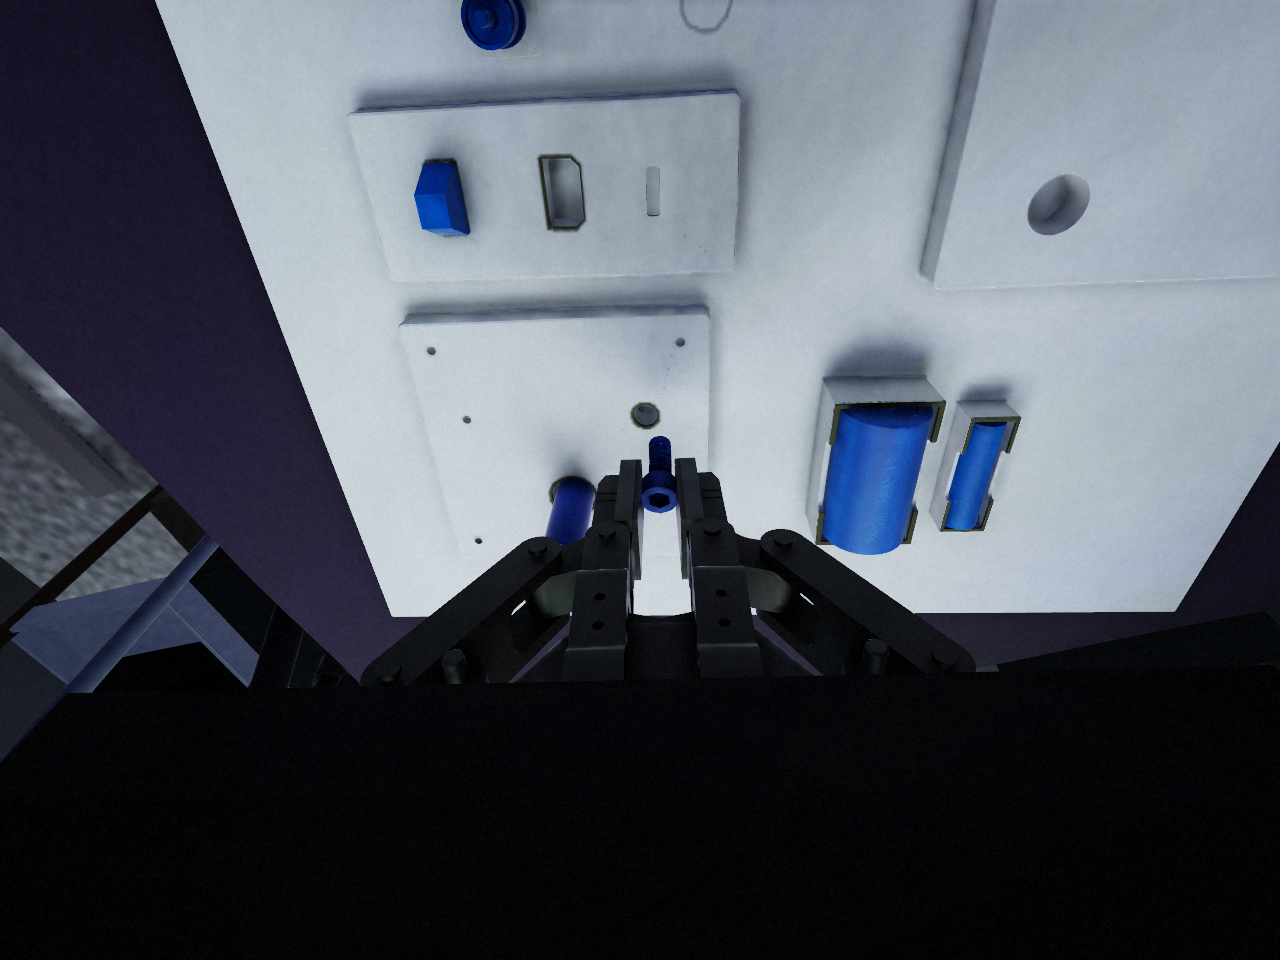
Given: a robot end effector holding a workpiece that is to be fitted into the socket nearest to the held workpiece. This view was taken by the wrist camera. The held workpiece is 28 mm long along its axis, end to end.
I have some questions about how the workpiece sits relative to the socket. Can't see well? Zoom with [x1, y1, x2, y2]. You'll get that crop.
[590, 390, 740, 540]
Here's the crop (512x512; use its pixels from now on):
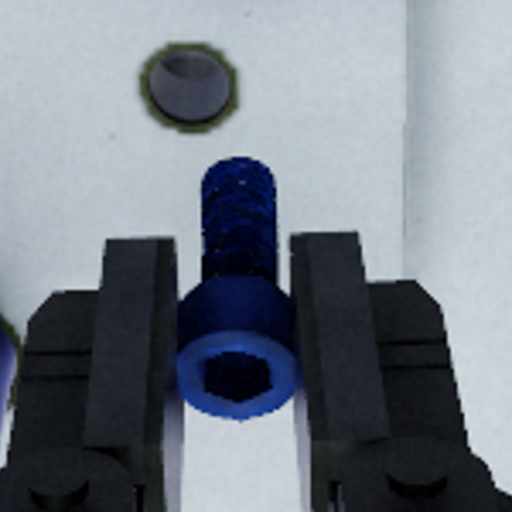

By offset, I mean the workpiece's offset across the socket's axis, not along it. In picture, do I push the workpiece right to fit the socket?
No

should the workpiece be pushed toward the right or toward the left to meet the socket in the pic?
toward the left
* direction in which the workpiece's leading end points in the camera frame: [0.03, -0.70, 0.71]

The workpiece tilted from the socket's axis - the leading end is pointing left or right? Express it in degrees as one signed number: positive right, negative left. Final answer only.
-1
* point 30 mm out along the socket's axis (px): x=182, y=234
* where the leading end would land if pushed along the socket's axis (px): x=239, y=87

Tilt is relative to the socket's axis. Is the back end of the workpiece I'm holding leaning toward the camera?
No.

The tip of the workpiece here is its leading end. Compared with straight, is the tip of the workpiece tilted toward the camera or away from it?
The tip is tilted 10° toward the camera.
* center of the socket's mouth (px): x=190, y=88

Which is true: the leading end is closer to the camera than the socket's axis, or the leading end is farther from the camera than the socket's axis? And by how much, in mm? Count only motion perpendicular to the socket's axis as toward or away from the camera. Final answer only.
0.4 mm closer
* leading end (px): x=238, y=181
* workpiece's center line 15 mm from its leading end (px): x=237, y=281
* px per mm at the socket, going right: 8.9
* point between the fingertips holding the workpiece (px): x=236, y=355
